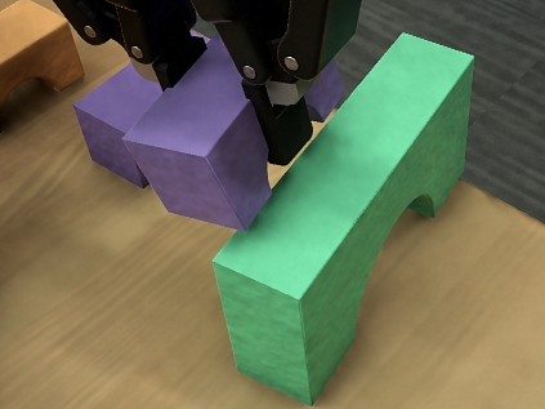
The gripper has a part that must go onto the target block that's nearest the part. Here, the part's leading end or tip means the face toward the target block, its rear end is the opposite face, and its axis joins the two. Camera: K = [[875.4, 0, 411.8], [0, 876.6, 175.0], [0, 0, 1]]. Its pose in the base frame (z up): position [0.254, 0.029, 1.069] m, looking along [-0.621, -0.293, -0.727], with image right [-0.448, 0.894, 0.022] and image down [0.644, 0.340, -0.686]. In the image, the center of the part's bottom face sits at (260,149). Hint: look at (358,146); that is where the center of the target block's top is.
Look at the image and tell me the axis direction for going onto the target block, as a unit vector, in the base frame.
[0.00, 0.00, -1.00]

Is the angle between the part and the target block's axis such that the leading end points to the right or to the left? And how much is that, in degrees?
14 degrees right

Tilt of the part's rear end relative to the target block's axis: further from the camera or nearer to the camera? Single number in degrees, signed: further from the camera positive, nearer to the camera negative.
3

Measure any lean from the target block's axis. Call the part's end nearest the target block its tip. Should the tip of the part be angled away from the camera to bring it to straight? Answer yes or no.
yes

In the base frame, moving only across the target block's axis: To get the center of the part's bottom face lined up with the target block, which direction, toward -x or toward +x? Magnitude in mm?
27.7 mm -x

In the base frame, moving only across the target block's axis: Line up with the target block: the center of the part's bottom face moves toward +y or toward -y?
+y

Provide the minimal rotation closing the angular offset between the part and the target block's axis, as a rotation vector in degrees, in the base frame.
[-13, -5, 0]

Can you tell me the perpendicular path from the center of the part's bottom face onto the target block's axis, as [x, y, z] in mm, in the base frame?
[-27.7, 27.0, 0.0]

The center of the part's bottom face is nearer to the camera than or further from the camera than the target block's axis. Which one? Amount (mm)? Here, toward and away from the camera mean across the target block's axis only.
7.4 mm nearer

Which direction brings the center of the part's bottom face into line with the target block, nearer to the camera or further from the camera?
Further

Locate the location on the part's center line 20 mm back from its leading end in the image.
(241,110)

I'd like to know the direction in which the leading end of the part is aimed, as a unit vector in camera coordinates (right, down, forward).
[0.22, 0.68, 0.70]

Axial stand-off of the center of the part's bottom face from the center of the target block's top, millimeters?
10.2 mm

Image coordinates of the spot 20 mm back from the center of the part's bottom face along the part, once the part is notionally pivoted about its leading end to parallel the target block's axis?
(254,110)

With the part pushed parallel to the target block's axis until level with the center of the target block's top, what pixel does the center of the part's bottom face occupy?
(263,167)

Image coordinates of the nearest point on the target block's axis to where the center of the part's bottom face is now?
(357,127)
